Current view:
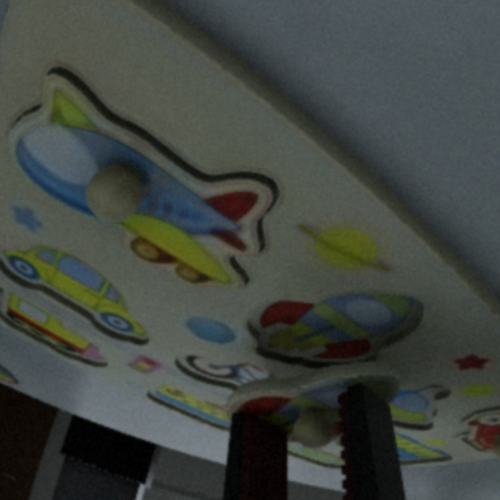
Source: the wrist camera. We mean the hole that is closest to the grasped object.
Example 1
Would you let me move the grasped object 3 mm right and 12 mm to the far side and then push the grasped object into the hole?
Not yet. That move goes the wrong way. Tilt the grasped object's back end 9° left and 6° to the far side, pivoting on its leading end. Move the grasped object 3 mm right and 12 mm to the near side. Then push it straight in.
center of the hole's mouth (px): (328,335)
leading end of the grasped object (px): (308,402)
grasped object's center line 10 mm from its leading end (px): (307,430)
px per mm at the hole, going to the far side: 1.4
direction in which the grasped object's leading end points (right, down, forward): [0.00, -0.78, 0.63]
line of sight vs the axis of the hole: 62°
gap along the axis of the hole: 20 mm
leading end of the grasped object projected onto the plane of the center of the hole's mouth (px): (318,350)
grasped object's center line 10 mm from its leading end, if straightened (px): (302,430)
